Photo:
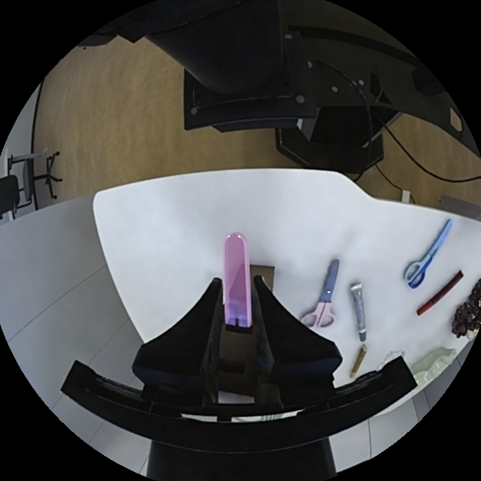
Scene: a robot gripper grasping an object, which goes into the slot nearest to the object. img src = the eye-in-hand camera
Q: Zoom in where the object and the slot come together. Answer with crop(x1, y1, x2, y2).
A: crop(160, 250, 290, 380)
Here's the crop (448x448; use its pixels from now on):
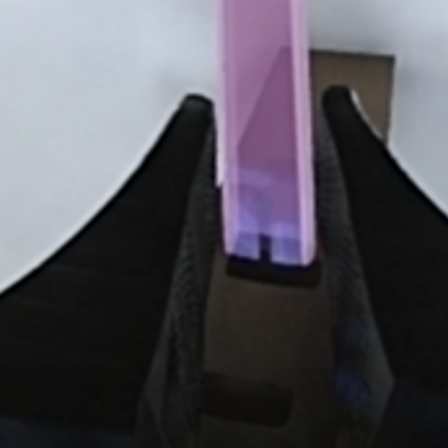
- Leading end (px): (269, 247)
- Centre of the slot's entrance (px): (274, 268)
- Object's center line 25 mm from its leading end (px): (266, 158)
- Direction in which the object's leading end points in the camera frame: [0.02, 0.94, 0.34]
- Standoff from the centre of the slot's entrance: 5.0 mm
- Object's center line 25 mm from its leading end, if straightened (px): (267, 160)
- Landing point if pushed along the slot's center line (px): (270, 262)

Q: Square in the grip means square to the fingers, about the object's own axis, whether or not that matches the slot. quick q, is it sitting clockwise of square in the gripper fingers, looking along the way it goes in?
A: yes

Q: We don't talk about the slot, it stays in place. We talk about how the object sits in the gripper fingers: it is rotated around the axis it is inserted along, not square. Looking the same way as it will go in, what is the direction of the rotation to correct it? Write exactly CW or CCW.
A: CCW

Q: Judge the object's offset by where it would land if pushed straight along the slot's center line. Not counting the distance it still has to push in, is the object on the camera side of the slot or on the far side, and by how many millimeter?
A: On the far side, 1.7 mm.

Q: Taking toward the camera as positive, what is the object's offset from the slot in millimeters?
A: -1.7 mm
